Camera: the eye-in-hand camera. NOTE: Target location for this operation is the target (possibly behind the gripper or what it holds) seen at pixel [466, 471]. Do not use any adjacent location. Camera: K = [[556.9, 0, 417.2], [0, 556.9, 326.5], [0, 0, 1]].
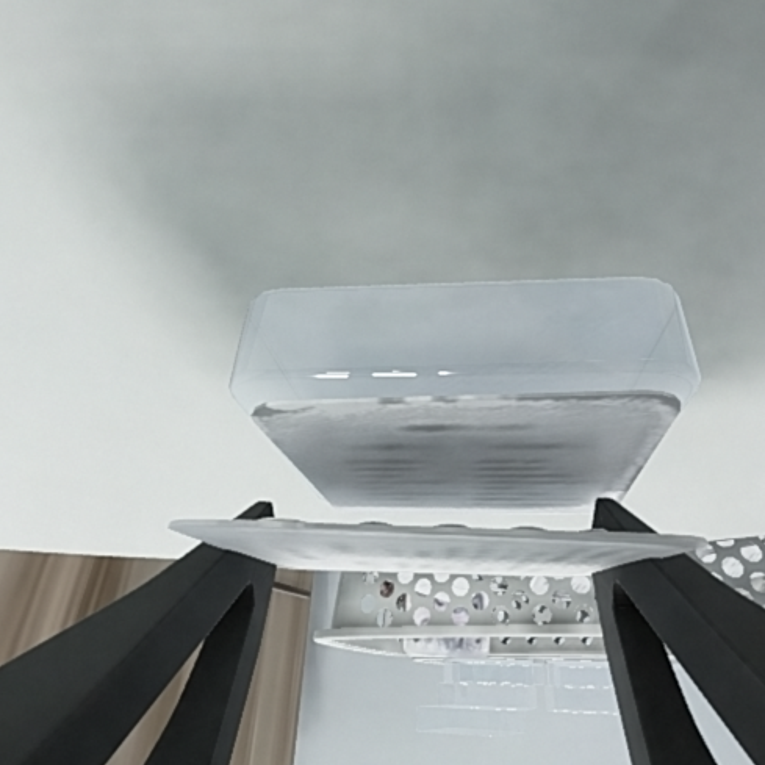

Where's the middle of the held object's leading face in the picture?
(430, 538)
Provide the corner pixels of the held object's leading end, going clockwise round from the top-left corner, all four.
(238, 510), (629, 521), (554, 556), (305, 548)
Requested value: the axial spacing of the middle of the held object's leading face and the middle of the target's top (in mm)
13.8
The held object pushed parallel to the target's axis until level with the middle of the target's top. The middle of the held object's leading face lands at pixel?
(431, 457)
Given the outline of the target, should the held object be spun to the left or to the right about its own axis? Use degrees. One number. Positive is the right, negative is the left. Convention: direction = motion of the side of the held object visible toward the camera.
-7
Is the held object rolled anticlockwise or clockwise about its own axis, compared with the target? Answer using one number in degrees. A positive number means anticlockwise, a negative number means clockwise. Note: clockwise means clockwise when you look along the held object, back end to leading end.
-7
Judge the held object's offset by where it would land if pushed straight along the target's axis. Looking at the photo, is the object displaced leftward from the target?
Yes
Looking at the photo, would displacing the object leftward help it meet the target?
No
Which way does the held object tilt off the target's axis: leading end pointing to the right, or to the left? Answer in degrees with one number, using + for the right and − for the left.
1
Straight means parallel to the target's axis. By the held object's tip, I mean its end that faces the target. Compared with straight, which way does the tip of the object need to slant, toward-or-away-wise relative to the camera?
Away from the camera
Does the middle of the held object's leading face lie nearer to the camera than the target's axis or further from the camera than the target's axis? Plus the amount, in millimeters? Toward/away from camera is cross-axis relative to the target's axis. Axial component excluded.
7.7 mm nearer
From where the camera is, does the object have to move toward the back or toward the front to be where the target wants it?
back
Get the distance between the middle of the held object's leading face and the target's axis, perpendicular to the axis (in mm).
10.0
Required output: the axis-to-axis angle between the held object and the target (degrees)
5
